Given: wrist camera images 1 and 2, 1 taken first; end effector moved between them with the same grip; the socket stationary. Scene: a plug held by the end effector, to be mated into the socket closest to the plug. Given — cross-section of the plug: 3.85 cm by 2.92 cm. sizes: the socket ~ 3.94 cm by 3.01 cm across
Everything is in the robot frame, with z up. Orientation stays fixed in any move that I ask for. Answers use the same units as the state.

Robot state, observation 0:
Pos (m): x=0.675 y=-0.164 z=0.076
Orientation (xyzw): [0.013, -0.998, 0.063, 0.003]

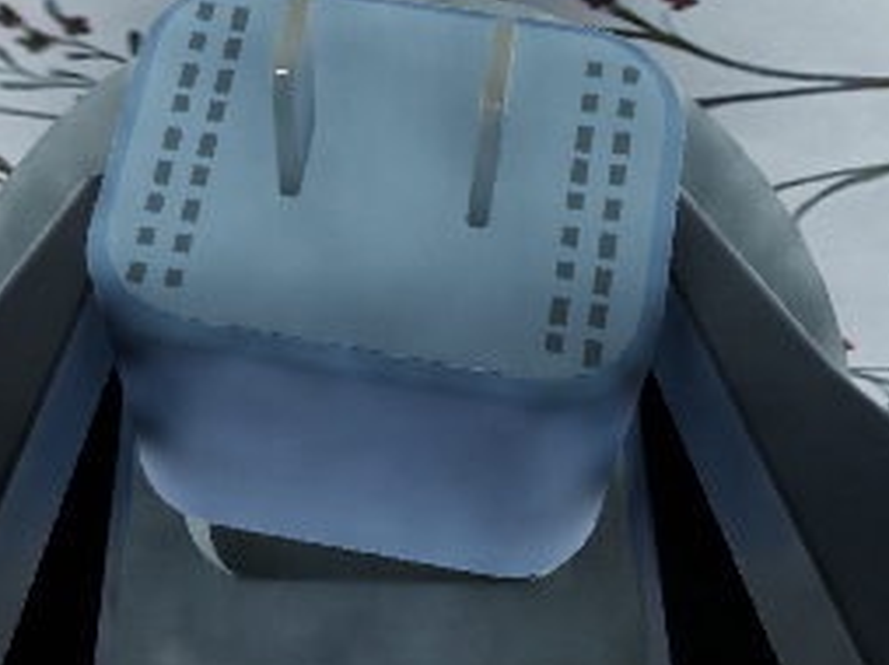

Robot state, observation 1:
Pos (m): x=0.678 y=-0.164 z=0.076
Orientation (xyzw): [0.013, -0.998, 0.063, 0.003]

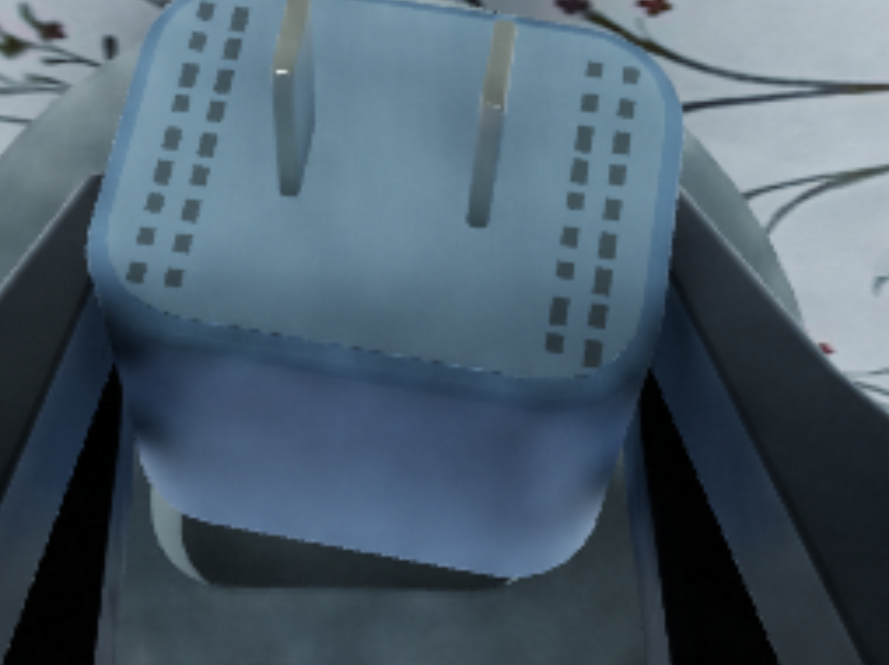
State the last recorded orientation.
[0.013, -0.998, 0.063, 0.003]
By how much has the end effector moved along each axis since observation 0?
x=0.003 y=0.000 z=0.000
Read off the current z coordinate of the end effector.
0.076
